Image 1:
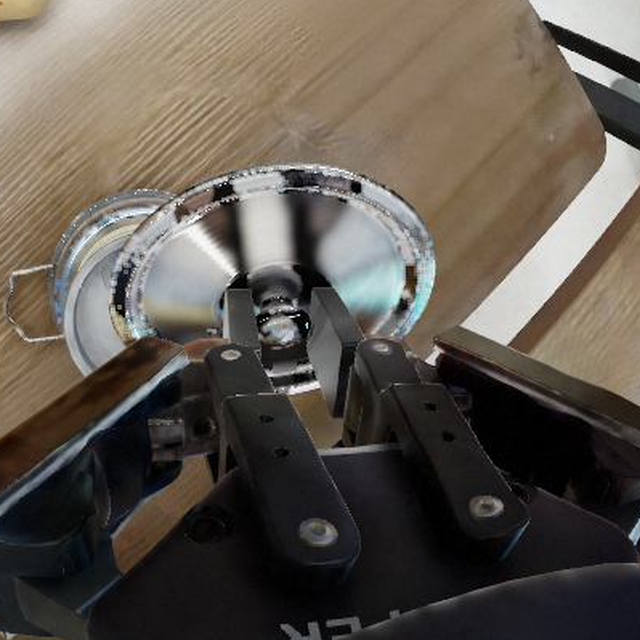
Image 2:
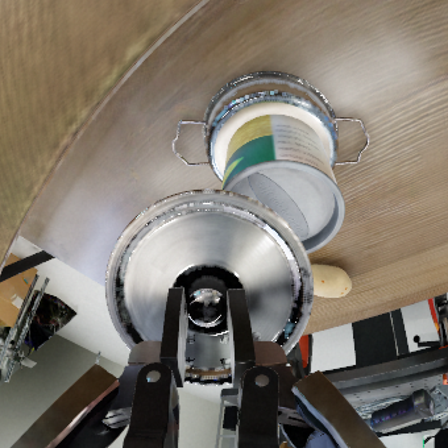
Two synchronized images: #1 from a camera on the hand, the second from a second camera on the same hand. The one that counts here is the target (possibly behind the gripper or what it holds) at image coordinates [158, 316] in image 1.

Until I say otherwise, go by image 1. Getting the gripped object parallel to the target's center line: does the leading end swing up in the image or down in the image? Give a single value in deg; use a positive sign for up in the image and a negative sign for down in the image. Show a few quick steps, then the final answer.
Leading end at (274, 296)
10 mm back along its center line: (278, 322)
If it were straight, that would be at (283, 303)
The difference has a component of 20.3 px down in the image
At about 3.43 px/mm, that's 20.3 / 3.43 = 5.9 mm
Its back end leans asin(5.9 / 10) = 36° that way, so its leading end points up in the image
Final answer: -36
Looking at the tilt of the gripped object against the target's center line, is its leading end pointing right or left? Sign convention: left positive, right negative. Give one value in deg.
-4
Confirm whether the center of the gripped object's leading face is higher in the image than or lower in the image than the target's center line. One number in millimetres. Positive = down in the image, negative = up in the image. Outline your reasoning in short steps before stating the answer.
Leading end at (274, 296), target at (158, 316)
Gap along the axis ≈ 40.9 mm
Pushed straight on, it lands at (243, 276)
Its miss has a component of 38.5 px up in the image
Scale that way ≈ 2.71 px/mm
Offset = 38.5 / 2.71 = 14.2 mm
Final answer: -14.2
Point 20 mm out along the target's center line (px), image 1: (163, 329)
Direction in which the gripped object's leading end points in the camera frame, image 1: [-0.03, -0.70, 0.71]
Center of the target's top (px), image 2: (278, 219)
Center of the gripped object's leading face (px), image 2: (208, 297)
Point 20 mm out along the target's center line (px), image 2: (279, 249)
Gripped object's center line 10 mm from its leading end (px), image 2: (207, 306)
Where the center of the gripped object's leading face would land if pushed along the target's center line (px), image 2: (217, 234)
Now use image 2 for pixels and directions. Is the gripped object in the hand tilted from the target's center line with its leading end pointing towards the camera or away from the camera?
Away
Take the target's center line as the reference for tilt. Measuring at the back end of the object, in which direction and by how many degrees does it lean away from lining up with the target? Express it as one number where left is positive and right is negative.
-5°
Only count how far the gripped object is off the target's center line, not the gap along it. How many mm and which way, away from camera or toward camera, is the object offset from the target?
13.3 mm away from the camera.
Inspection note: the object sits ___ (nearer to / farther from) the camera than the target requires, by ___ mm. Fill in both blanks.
Farther from, 13.3 mm
